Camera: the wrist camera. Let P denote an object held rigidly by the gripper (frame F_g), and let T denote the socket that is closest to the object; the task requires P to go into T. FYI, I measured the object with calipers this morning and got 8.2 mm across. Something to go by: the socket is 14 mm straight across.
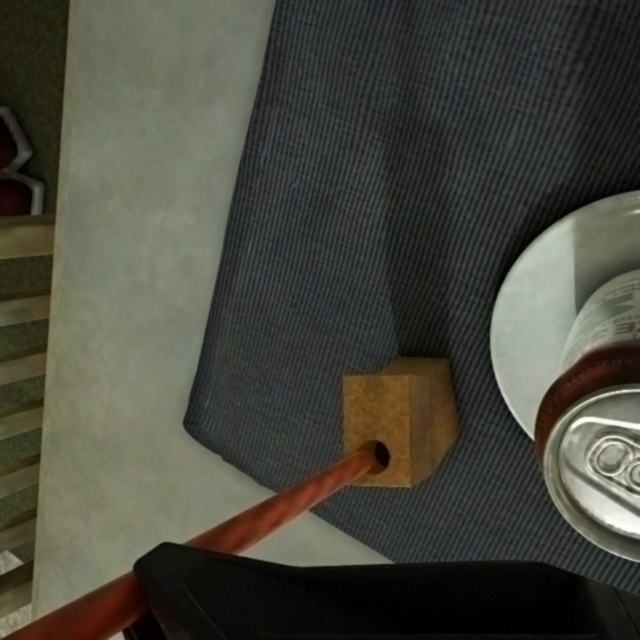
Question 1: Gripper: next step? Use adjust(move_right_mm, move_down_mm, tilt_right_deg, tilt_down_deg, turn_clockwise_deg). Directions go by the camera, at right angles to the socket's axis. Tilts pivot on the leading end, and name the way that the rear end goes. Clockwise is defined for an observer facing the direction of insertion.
adjust(2.1, -1.0, 2, -5, 0)
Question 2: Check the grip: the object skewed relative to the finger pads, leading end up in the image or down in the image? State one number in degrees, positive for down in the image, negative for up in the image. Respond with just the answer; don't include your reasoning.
0
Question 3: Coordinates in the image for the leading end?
(362, 461)
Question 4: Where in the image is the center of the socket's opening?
(372, 457)
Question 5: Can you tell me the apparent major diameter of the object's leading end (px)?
21
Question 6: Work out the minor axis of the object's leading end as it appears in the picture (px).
19
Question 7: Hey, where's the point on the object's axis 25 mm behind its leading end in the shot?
(343, 472)
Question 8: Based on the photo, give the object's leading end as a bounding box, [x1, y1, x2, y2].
[353, 450, 373, 471]
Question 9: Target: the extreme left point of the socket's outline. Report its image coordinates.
(356, 456)
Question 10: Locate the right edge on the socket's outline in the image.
(389, 457)
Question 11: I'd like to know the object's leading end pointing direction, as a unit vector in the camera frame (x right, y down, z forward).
[0.35, 0.04, 0.94]
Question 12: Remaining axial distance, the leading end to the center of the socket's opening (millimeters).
Unclear from nearly end-on: roughly 0 to 27 mm. A side view would settle it.
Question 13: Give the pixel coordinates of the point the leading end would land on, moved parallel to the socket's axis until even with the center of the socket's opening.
(367, 459)
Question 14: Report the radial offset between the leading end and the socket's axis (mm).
2.3
